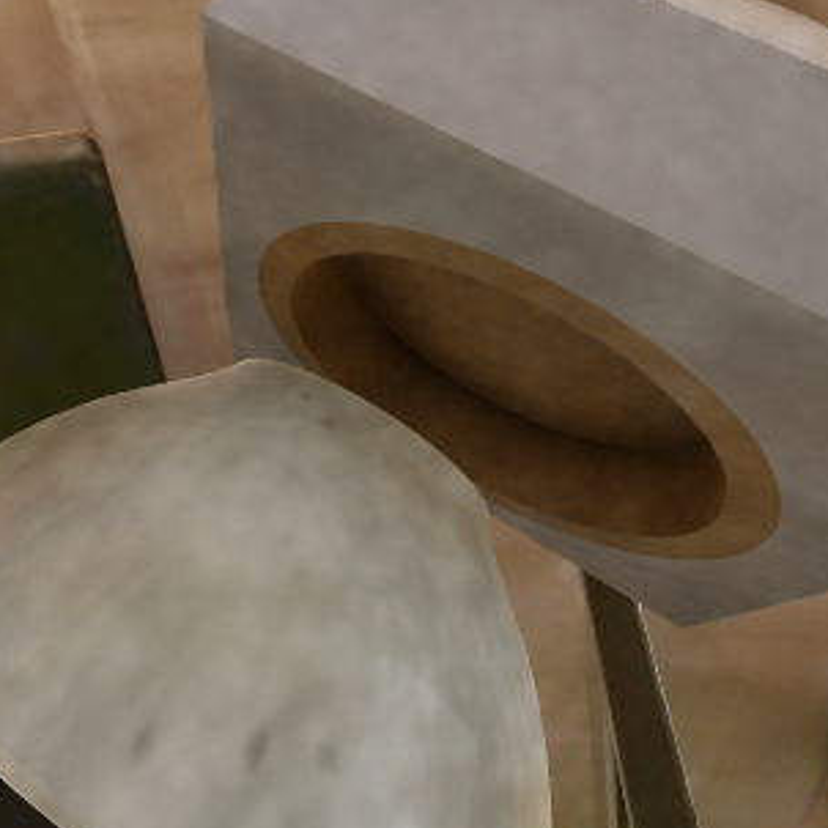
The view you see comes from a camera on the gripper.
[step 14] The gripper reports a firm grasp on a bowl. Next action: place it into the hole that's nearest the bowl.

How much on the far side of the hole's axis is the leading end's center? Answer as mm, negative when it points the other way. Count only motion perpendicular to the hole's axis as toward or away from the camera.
-11.2

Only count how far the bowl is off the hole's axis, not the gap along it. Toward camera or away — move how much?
11.2 mm away from the camera.

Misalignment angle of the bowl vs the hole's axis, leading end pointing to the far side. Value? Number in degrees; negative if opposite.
-2

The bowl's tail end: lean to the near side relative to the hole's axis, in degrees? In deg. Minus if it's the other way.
-2
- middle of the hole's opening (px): (483, 404)
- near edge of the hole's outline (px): (548, 310)
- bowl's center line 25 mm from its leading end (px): (278, 580)
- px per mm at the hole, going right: 5.4
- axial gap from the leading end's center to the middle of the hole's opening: 22.9 mm
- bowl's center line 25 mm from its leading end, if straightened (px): (279, 579)
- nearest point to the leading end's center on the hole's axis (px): (431, 511)
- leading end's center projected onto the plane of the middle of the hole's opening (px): (415, 339)
